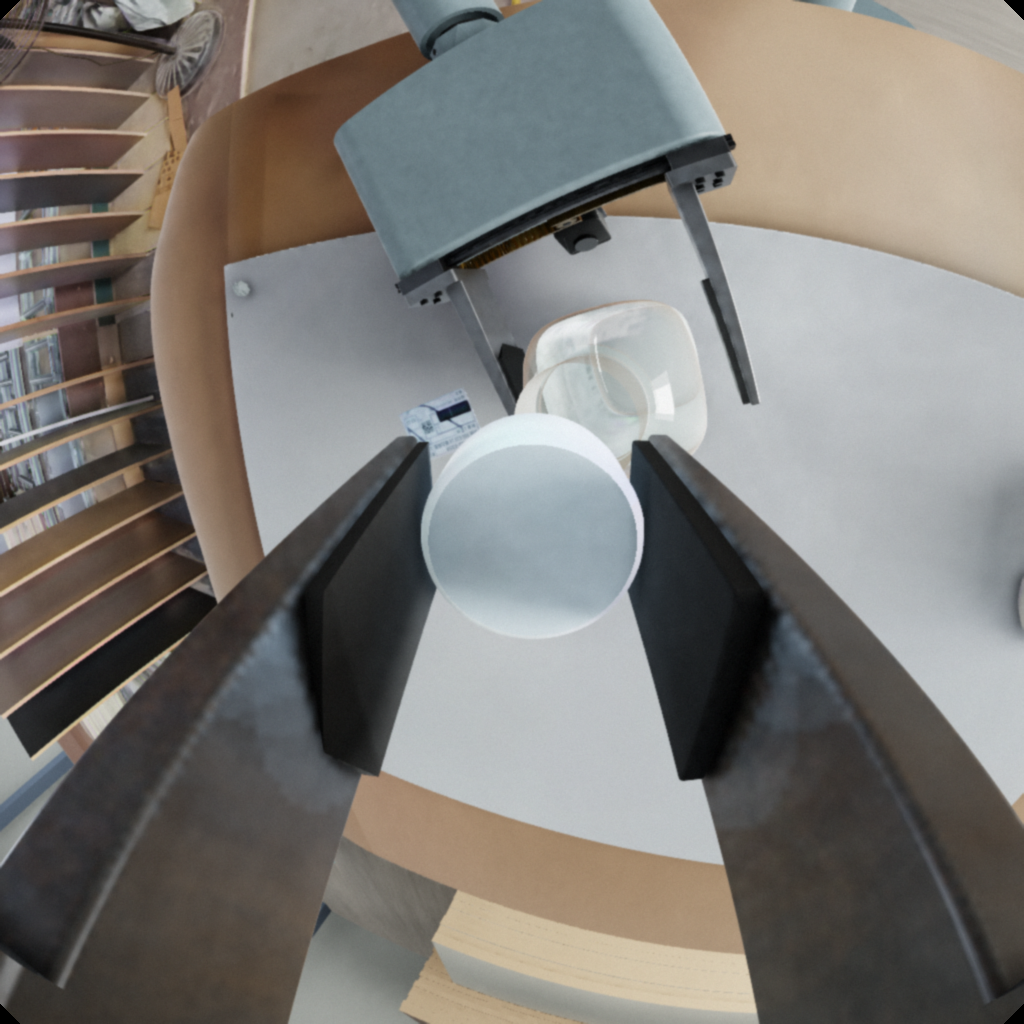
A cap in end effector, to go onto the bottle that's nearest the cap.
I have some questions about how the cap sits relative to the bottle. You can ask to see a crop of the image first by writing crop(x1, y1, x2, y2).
crop(350, 270, 700, 620)
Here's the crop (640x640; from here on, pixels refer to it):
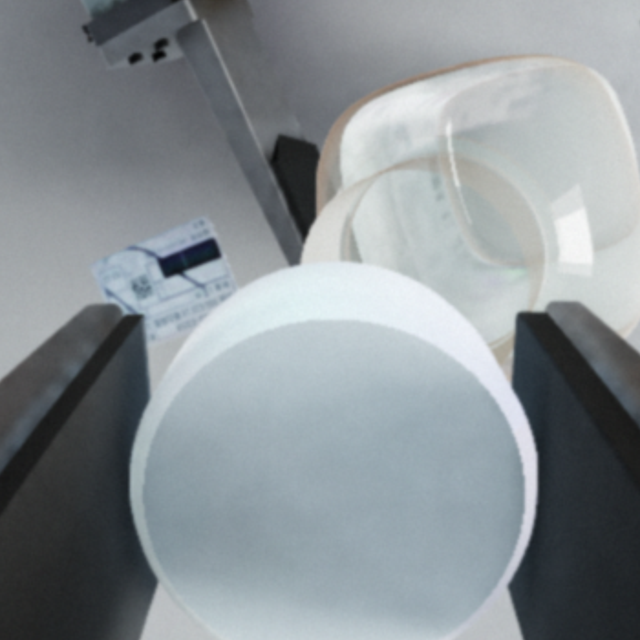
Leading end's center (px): (335, 430)
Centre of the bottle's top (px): (411, 287)
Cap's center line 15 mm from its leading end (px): (334, 484)
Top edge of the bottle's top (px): (416, 168)
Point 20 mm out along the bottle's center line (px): (372, 325)
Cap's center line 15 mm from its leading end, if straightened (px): (285, 489)
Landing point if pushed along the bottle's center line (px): (406, 345)

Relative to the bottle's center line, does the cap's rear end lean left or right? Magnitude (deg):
17.9 degrees right

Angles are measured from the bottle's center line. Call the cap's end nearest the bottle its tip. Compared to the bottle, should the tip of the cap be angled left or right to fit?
Right.

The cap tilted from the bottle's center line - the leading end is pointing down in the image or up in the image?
Down

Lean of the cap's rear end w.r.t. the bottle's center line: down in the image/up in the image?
Up

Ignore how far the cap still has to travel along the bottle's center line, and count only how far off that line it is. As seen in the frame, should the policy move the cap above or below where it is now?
Above

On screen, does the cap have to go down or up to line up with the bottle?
Up
